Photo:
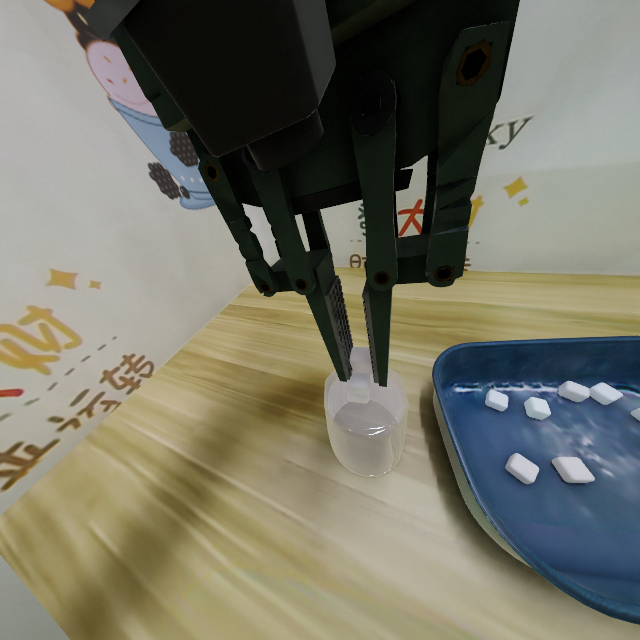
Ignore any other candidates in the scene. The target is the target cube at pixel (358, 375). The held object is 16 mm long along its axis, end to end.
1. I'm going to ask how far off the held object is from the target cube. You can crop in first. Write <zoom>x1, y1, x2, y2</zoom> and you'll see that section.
<zoom>330, 320, 430, 420</zoom>
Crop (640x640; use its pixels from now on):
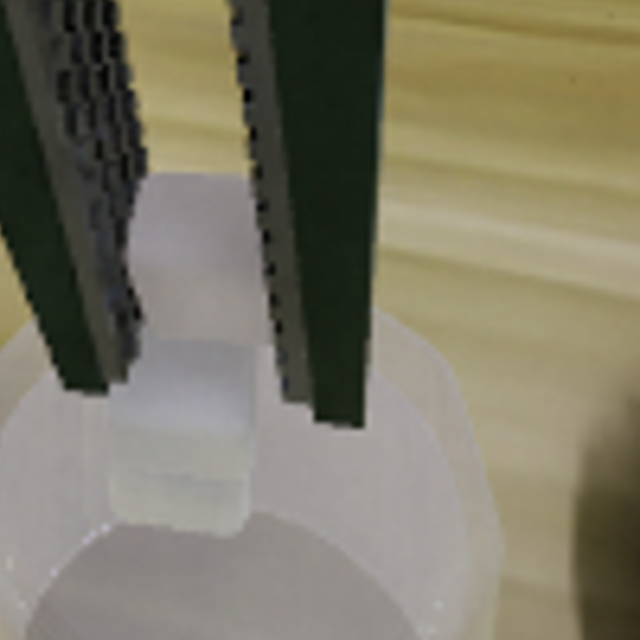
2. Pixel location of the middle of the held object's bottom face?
(224, 298)
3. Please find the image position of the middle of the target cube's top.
(181, 357)
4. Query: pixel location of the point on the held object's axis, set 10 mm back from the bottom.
(212, 248)
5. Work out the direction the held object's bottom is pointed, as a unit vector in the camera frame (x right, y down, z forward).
[0.28, 0.68, 0.67]
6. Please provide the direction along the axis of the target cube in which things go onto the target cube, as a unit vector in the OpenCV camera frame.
[0.16, 0.73, 0.66]
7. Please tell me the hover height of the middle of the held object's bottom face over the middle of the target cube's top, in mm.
3.8 mm
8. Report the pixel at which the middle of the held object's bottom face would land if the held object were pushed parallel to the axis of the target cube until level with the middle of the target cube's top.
(225, 318)
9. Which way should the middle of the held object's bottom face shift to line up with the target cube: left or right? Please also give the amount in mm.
Left, 4.9 mm
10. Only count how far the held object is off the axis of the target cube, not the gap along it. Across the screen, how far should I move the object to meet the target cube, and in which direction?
4.9 mm to the left
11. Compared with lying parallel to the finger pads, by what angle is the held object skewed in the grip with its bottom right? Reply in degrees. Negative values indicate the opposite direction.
0
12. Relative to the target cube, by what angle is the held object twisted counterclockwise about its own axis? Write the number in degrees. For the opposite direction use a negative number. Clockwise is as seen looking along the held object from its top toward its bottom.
-3
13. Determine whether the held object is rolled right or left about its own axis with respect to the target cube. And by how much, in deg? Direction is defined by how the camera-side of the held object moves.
Left, 3°
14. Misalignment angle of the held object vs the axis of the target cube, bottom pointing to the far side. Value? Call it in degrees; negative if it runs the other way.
+3
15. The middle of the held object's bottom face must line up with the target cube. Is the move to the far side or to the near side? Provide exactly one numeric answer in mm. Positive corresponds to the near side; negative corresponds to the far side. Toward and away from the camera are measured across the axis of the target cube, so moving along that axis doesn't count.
+5.0
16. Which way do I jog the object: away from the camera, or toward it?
toward
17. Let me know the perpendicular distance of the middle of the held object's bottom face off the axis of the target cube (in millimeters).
7.1 mm
